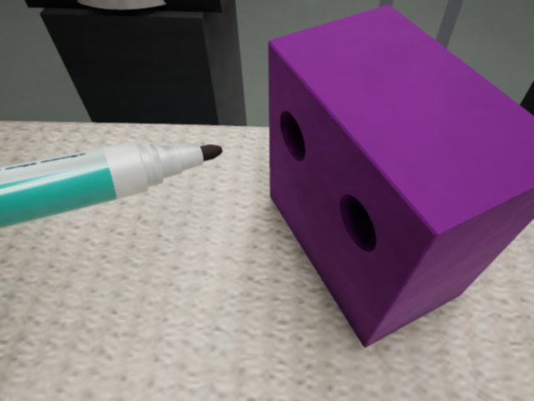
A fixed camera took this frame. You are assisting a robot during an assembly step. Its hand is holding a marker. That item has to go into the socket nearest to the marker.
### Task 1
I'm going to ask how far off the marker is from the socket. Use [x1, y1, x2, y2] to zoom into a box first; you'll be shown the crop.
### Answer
[20, 20, 330, 330]
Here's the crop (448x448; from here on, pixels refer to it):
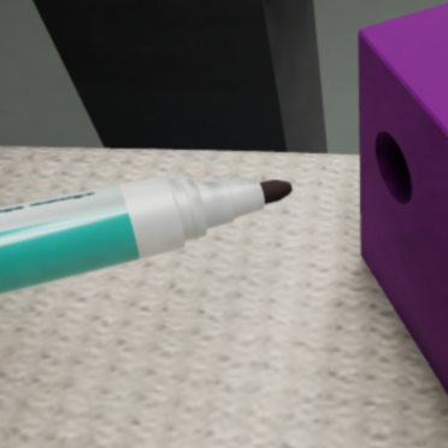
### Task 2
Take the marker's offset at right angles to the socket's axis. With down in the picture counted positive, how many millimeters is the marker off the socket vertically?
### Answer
-4.1 mm
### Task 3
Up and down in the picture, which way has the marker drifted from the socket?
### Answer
Up
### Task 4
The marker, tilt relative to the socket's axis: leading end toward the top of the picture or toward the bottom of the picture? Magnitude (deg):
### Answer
7 degrees down
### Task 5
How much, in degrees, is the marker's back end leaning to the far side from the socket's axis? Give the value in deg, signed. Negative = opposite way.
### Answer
-8
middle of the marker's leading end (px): [291, 187]
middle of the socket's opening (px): [392, 168]
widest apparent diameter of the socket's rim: 77 px
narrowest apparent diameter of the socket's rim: 28 px
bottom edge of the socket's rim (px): [405, 204]
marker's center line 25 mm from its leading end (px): [182, 210]
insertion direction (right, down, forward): [0.90, -0.37, 0.25]
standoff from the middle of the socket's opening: 26.2 mm
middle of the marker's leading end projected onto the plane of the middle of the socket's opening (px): [391, 150]
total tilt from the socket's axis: 10 degrees
